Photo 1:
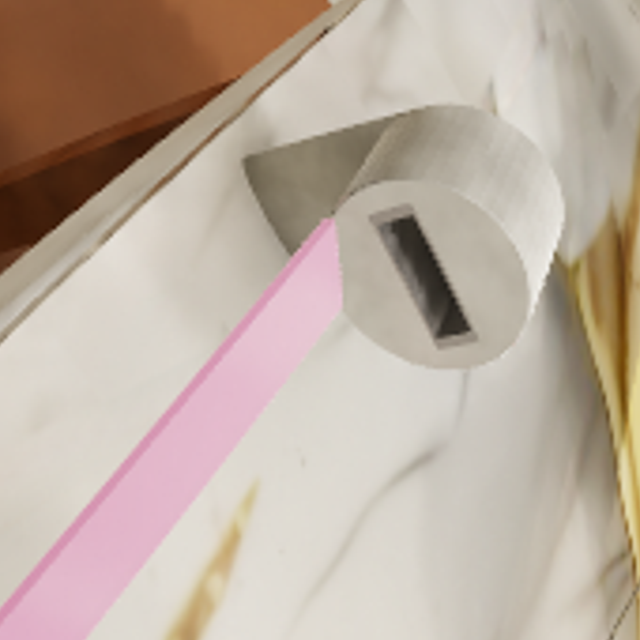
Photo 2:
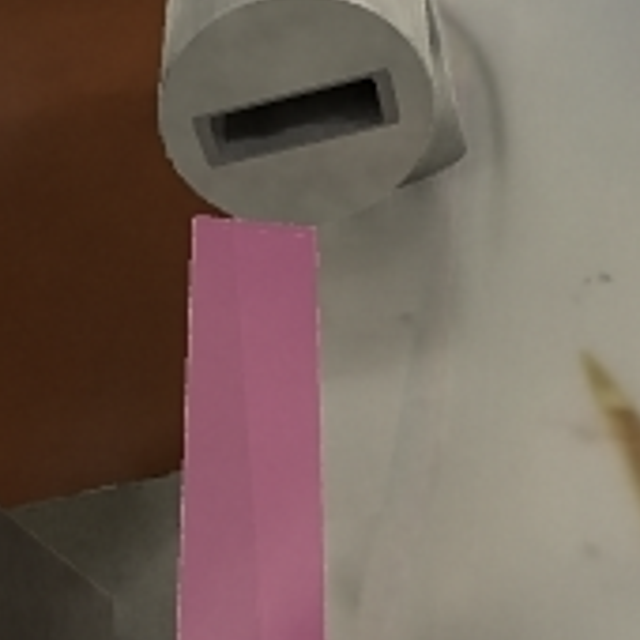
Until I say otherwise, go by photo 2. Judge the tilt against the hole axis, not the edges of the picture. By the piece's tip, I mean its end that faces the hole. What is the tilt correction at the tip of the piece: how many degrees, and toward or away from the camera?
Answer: 5° away from the camera
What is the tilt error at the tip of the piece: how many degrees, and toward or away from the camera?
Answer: 5° toward the camera
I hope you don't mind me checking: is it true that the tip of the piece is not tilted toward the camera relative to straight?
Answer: No
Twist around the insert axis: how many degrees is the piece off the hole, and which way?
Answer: 26°, clockwise
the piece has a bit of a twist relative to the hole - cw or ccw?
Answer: cw
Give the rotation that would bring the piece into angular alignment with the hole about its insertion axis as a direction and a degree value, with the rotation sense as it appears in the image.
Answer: anticlockwise 26 deg
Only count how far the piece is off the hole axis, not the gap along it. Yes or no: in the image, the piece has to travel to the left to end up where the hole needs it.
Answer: No
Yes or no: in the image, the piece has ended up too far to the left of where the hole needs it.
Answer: Yes
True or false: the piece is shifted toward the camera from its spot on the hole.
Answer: False
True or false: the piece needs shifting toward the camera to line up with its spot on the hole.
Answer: True
